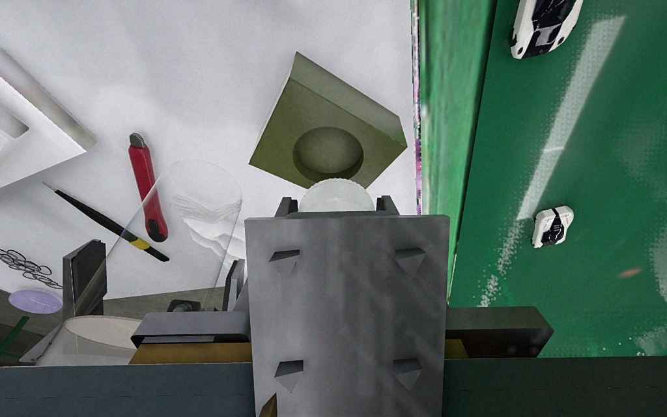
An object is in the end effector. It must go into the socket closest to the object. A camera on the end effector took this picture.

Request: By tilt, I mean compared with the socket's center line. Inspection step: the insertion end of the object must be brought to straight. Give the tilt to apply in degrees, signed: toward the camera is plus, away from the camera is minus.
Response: 14°

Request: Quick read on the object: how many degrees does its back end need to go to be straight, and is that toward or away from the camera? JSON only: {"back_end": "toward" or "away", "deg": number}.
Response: {"back_end": "away", "deg": 14}

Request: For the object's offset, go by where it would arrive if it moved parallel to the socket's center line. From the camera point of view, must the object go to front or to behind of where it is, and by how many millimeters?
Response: To front, 5.1 mm

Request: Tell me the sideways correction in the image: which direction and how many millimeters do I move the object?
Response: Left, 5.3 mm
